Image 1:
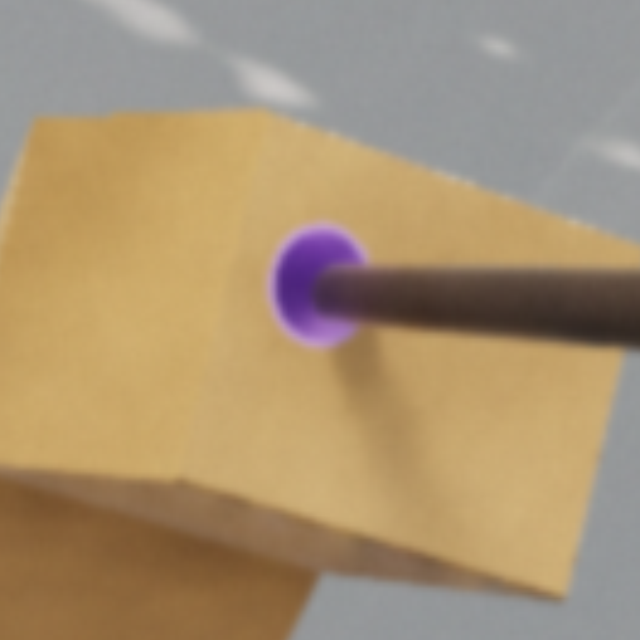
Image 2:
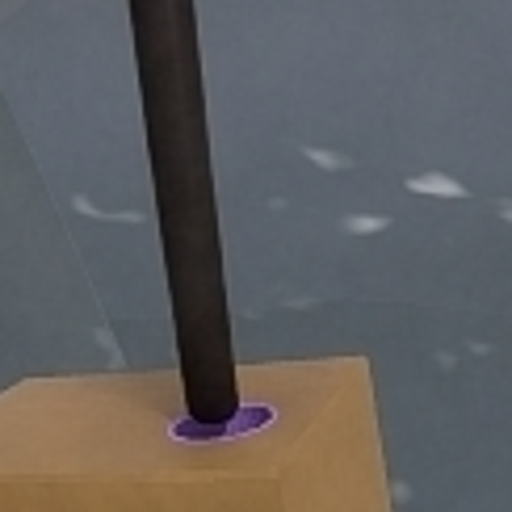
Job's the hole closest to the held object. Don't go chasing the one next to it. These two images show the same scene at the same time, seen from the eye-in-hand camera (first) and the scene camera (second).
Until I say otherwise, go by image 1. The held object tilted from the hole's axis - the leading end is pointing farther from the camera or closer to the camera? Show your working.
If it were straight, the held object would be seen about 32° from end-on
It's seen about 30° from end-on
Its tail end leans 32 - 30 = 2° closer to the camera, so its leading end points farther from the camera
Final answer: Farther

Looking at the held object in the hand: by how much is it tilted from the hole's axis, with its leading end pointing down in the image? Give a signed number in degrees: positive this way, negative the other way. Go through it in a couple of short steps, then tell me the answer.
Leading end at [329, 293]
30 mm back along its center line: [597, 306]
If it were straight, that would be at [617, 301]
The difference has a component of 6.3 px down in the image
At about 18.11 px/mm, that's 6.3 / 18.11 = 0.3 mm
Its tail end leans asin(0.3 / 30) = 1° that way, so its leading end points up in the image
Final answer: -1

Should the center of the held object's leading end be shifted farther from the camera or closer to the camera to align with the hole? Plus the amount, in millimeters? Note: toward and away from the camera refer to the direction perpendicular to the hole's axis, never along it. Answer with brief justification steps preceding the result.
Image 1: leading end at [329, 293], hole at [321, 285]
Image 2: leading end at [214, 419], hole at [222, 422]
Let g be the gap along the axis, d the offset away from image 1's camera, and s the offset downward in image 1
s ≈ 0.5 mm
In image 1 it looks 0.5 mm out along the axis: 0.53 g + 0.85 d = 0.5
In image 2 it looks 0.3 mm out along the axis: 0.96 g + 0.04 d + 0.29 s = 0.3
Solving: g = 0.1 mm, d = 0.5 mm
Final answer: Closer, 0.5 mm
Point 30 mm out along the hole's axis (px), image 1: [608, 292]
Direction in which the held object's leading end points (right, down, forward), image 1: [-0.48, -0.03, 0.88]
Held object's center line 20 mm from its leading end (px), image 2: [176, 126]
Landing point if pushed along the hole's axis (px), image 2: [214, 421]
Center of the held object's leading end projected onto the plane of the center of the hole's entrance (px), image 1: [329, 293]

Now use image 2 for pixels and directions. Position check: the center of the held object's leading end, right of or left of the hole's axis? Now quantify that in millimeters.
Left, 0.5 mm
